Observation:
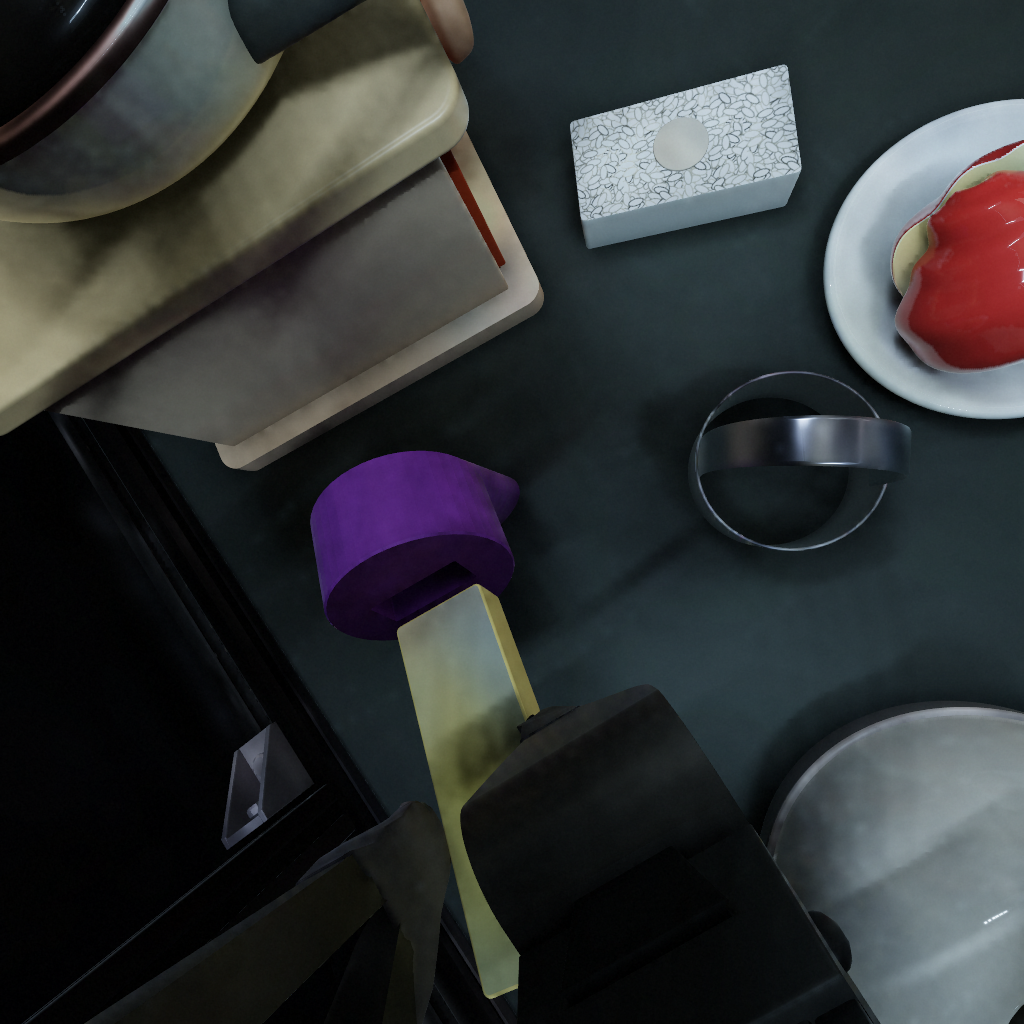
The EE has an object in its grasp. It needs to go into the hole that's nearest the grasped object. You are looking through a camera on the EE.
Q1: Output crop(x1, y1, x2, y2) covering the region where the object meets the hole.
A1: crop(260, 450, 630, 820)
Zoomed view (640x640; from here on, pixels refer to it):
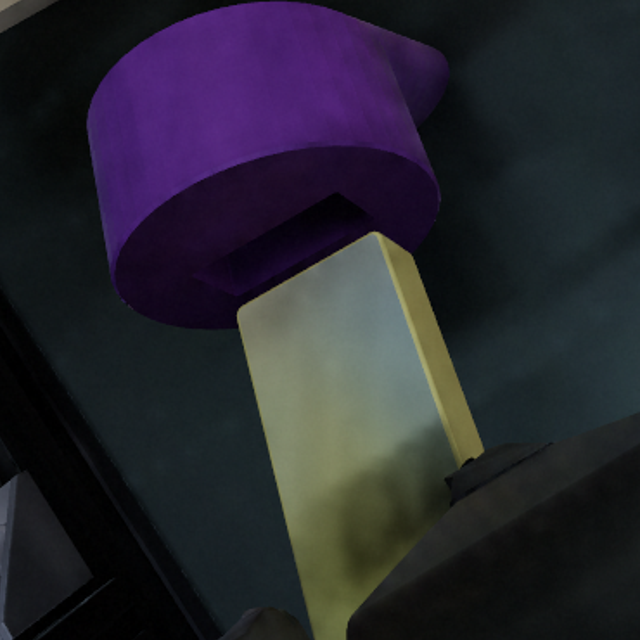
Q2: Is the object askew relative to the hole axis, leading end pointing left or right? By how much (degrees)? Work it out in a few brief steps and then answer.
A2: Leading end at [323, 278]
30 mm back along its center line: [382, 473]
If it were straight, that would be at [382, 474]
The difference has a component of 0.7 px right
At about 7.67 px/mm, that's 0.7 / 7.67 = 0.1 mm
Its rear end leans asin(0.1 / 30) = 0° that way
Answer: 0°
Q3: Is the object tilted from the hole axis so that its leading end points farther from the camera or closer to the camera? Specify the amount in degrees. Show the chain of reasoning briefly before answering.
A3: Leading end at [323, 278]
30 mm back along its center line: [382, 473]
If it were straight, that would be at [382, 474]
The difference has a component of 0.5 px closer to the camera
At about 2.2 px/mm, that's 0.5 / 2.2 = 0.2 mm
Its rear end leans asin(0.2 / 30) = 0° that way
Answer: 0°
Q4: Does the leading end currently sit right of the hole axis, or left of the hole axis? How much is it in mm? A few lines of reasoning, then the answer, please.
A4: Leading end at [323, 278], hole at [284, 246]
Gap along the axis ≈ 9.1 mm
Pushed straight in, it lands at [308, 227]
Its miss has a component of 27.9 px right
Scale that way ≈ 6.53 px/mm
Offset = 27.9 / 6.53 = 4.3 mm
Answer: 4.3 mm right
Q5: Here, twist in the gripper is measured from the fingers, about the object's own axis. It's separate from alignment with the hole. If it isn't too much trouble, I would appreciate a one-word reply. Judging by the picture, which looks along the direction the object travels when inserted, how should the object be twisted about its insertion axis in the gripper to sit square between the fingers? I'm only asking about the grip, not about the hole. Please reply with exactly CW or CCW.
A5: CW
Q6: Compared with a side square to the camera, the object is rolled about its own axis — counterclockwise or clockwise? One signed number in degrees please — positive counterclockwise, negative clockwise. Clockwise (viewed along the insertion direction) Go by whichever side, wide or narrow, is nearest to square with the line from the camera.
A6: 24
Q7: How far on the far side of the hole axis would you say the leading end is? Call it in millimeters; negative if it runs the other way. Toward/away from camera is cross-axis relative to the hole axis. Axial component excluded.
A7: -3.5
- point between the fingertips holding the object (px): [392, 560]
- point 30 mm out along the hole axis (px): [335, 427]
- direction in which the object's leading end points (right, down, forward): [-0.33, -0.76, 0.56]
